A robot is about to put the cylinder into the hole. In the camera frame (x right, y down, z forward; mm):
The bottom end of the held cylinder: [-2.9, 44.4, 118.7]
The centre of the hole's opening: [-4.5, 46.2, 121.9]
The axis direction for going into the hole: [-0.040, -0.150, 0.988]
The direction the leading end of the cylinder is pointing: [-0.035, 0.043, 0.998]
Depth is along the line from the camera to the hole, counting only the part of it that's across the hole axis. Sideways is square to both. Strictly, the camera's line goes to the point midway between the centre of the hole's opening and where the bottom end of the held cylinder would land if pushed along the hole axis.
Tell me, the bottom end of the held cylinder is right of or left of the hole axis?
Right

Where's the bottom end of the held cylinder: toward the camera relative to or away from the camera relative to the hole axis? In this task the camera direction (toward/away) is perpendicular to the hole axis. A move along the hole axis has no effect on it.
Toward

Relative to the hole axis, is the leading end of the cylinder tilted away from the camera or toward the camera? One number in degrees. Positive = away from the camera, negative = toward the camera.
11
